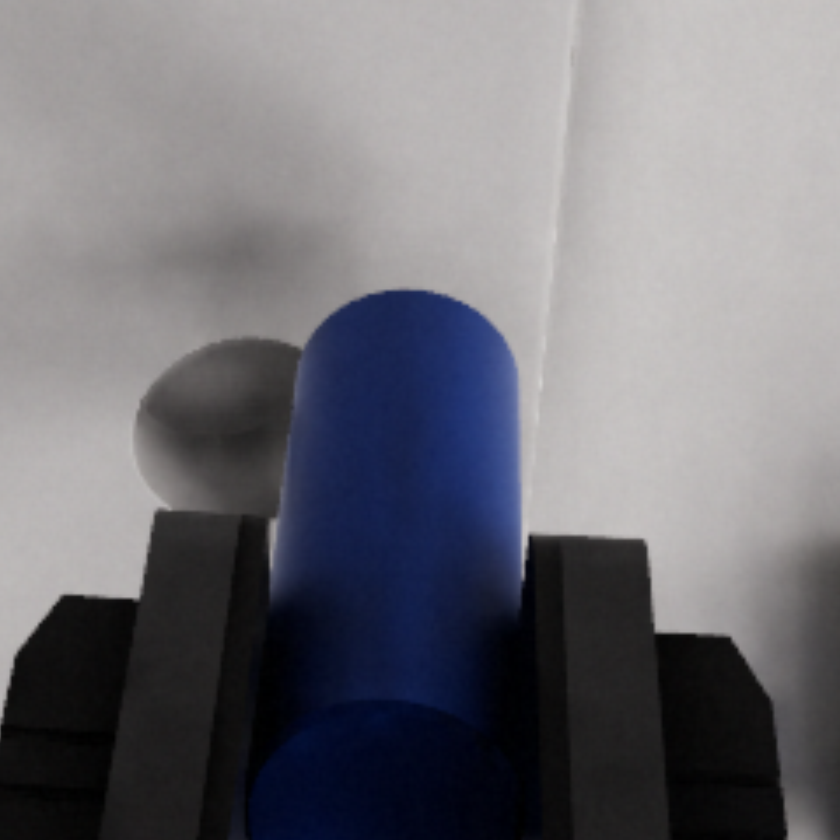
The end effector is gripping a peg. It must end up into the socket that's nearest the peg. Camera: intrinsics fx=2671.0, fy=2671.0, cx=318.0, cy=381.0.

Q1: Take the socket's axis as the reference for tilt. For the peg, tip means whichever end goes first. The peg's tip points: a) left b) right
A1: b
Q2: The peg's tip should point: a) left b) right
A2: a
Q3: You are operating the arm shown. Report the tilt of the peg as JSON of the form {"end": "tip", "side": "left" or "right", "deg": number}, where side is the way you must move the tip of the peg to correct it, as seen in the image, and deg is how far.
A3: {"end": "tip", "side": "left", "deg": 12}
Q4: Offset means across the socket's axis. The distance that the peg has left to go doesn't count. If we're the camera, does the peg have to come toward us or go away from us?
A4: away from us
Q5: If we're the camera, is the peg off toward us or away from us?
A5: toward us
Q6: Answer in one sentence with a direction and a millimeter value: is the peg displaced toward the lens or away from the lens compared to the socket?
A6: It is displaced 7.4 mm toward the lens.
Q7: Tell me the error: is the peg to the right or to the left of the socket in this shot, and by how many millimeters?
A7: To the right, 12.9 millimeters
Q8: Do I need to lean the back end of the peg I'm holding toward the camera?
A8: No.
